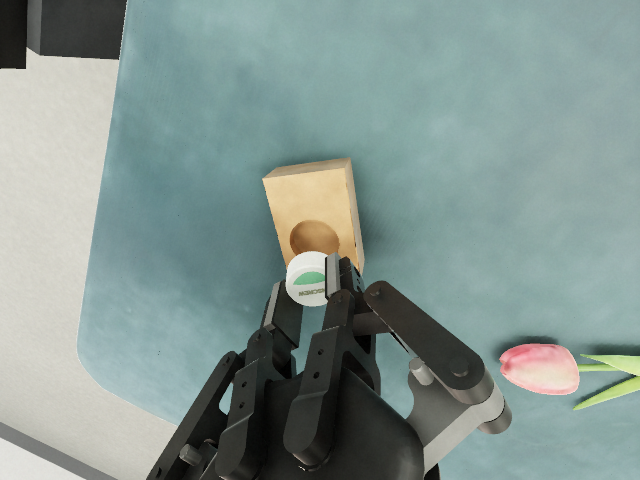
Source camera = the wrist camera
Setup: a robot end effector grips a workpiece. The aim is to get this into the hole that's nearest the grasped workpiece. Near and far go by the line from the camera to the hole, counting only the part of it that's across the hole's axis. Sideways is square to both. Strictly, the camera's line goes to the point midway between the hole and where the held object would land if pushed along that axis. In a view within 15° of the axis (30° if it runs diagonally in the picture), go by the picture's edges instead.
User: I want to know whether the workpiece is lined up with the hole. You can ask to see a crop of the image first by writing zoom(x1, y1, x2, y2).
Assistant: zoom(260, 200, 380, 320)
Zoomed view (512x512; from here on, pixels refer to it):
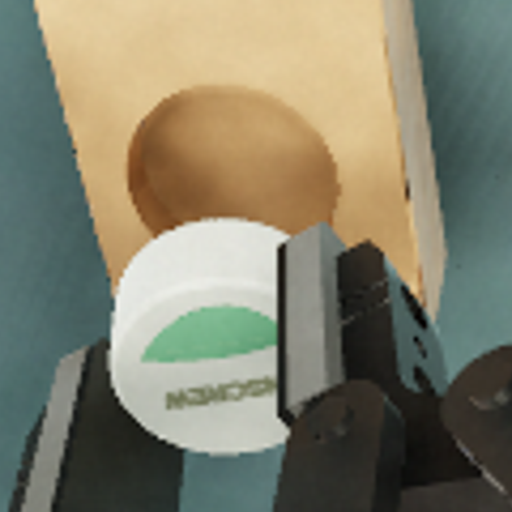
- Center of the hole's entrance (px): (231, 184)
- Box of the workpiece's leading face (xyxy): [116, 218, 335, 392]
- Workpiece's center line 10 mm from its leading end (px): (224, 354)
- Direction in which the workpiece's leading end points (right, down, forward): [0.00, -0.53, 0.85]
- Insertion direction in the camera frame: [0.21, -0.46, 0.86]
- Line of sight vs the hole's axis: 31.4°
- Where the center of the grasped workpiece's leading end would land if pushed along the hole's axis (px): (255, 239)

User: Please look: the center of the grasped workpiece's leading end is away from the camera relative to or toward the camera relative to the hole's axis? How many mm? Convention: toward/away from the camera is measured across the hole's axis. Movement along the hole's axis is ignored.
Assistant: Away, 8 mm

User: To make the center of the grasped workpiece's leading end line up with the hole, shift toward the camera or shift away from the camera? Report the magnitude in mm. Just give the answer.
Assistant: Toward, 8 mm

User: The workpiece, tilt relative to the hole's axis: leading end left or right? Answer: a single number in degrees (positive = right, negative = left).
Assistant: -12.5

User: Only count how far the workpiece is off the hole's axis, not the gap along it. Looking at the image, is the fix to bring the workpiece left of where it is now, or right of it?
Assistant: The fix is to bring it left.

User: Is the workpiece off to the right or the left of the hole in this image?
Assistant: The right
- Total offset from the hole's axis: 10 mm
